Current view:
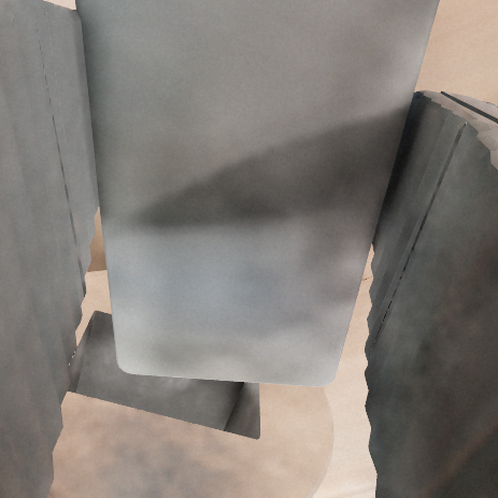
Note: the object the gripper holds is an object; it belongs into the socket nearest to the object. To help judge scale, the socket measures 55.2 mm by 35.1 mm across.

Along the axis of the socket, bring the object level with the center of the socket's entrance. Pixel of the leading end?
[206, 387]
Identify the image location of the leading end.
[228, 333]
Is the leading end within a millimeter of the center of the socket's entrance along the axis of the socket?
No
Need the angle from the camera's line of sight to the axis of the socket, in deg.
48°
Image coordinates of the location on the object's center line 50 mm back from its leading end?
[241, 172]
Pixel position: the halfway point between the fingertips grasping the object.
[249, 106]
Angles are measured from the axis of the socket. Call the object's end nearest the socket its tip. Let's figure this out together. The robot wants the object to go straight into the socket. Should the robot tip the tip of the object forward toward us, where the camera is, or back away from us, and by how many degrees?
Forward toward us, 12 degrees.
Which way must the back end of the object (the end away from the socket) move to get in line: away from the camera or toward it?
Away from the camera
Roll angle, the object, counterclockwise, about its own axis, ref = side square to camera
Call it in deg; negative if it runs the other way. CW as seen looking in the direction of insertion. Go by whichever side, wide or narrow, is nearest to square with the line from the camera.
1
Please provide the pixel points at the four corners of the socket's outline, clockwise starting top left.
[94, 309], [258, 354], [261, 440], [58, 388]
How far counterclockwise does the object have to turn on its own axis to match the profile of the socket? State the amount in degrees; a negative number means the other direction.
-1
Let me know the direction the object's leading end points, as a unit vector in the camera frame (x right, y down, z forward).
[-0.06, 0.80, 0.60]
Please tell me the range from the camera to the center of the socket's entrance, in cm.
15.7 cm
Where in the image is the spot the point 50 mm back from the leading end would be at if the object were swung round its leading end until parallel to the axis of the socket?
[295, 167]
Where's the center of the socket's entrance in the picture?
[170, 369]
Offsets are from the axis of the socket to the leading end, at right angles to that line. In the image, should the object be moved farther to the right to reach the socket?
No
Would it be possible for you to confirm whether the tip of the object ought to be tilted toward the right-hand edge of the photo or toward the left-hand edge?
It ought to be tilted toward the left-hand edge.
